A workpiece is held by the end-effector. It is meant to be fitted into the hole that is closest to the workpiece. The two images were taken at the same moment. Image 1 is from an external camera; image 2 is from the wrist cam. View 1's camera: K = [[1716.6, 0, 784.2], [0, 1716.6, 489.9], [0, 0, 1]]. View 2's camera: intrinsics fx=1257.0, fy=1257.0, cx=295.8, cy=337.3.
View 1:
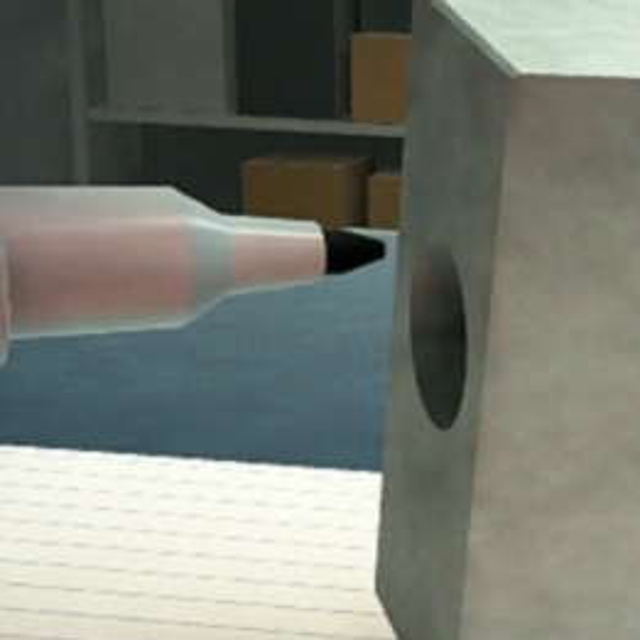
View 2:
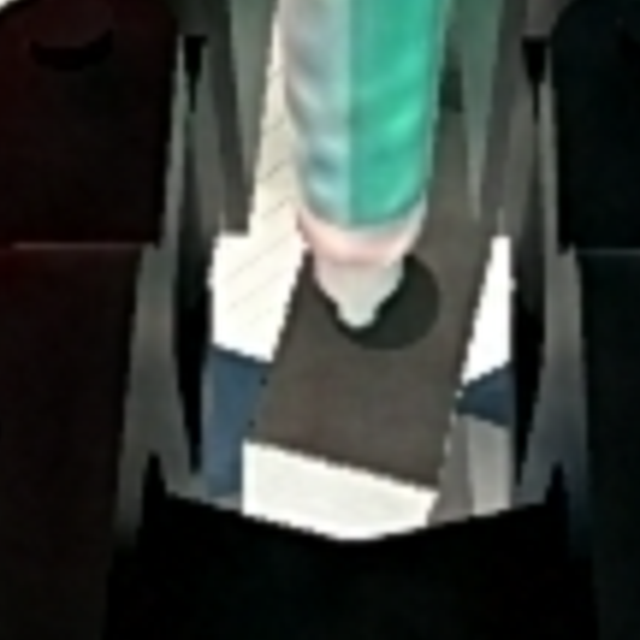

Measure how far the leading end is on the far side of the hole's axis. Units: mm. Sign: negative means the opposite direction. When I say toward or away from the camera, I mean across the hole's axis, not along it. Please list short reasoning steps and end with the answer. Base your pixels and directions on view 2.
View 2: leading end at (357, 327), hole at (383, 297)
View 1: leading end at (383, 249), hole at (437, 332)
Let g be the gap along the axis, d the offset away from view 2's camera, and s the offset to the right in view 2
s ≈ -2.9 mm
In view 2 it looks -5.2 mm out along the axis: 0.47 g + 0.88 d + 0.01 s = -5.2
In view 1 it looks 4.3 mm out along the axis: 0.96 g + 0.1 d + 0.26 s = 4.3
Solving: g = 6.2 mm, d = -9.2 mm
Answer: -9.2
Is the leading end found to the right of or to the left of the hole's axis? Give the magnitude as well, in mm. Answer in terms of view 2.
2.9 mm left
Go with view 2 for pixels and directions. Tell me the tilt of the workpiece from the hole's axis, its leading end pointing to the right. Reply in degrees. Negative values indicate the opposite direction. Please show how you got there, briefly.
Leading end at (357, 327)
50 mm back along its center line: (360, 131)
If it were straight, that would be at (392, 136)
The difference has a component of 32.9 px to the left
At about 8.77 px/mm, that's 32.9 / 8.77 = 3.8 mm
Its rear end leans asin(3.8 / 50) = 4° that way, so its leading end points to the right
Answer: 4
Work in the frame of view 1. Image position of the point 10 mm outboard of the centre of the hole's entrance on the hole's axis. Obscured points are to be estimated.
(330, 336)
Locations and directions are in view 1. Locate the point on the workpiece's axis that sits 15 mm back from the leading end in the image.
(210, 255)
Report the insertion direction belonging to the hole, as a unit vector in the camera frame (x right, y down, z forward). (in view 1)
[0.88, -0.08, 0.46]
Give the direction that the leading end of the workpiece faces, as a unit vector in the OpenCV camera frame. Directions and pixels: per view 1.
[0.85, -0.11, 0.52]
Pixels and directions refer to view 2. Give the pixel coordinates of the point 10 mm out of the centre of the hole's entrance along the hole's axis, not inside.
(389, 267)
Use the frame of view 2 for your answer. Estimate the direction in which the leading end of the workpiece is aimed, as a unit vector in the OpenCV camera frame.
[0.04, 0.44, 0.90]
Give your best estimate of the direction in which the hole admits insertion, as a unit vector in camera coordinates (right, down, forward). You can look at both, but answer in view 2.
[-0.04, 0.43, 0.90]
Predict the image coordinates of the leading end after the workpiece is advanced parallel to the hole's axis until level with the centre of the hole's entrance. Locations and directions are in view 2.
(354, 345)
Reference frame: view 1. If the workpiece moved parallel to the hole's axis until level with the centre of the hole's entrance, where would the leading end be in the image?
(451, 248)
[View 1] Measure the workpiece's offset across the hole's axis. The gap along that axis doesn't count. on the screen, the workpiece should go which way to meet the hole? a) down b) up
a
